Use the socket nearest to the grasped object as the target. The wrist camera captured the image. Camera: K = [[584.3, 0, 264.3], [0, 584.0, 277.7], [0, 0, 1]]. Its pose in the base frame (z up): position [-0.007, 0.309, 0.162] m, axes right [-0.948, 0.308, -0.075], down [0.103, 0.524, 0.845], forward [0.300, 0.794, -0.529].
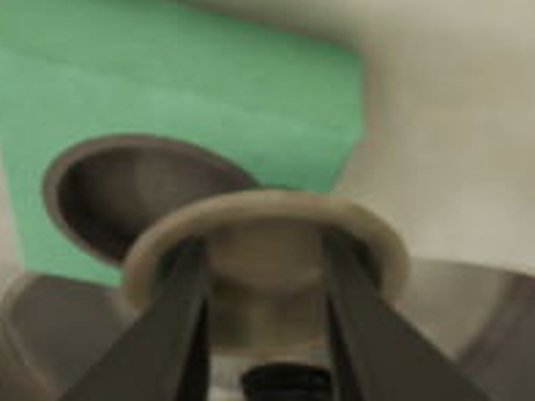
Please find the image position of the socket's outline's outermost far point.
[160, 273]
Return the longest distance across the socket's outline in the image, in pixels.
211
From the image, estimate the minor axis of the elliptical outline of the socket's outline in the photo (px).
123
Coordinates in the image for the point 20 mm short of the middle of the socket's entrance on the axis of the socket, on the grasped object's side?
[148, 284]
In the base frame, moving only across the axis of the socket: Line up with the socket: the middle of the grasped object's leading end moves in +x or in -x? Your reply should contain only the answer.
+x
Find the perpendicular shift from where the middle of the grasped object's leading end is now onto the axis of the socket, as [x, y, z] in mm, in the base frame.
[26.0, -8.5, 0.0]
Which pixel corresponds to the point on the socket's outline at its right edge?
[263, 236]
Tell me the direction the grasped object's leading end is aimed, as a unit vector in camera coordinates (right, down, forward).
[-0.05, -0.81, 0.59]
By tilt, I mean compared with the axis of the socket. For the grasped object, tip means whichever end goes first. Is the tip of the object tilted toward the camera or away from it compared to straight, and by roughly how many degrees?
Away from the camera, 5.0°
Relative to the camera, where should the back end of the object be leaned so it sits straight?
Away from the camera
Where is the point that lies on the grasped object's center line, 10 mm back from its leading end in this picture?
[265, 268]
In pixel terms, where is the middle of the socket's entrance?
[162, 220]
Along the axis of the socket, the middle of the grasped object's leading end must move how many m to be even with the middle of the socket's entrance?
0.0036 m
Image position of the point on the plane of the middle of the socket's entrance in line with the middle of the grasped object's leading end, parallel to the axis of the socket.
[264, 226]
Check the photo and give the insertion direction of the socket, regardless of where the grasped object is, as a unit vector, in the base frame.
[0.00, 0.00, -1.00]
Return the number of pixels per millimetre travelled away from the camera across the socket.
2.2
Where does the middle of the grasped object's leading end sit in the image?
[263, 237]
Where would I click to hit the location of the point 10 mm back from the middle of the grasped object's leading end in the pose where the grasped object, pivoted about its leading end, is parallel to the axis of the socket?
[260, 269]
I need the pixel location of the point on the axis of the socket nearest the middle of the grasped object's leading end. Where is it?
[160, 231]
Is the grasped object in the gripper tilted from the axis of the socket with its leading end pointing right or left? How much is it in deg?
6.2° left
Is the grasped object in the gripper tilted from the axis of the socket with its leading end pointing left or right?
Left
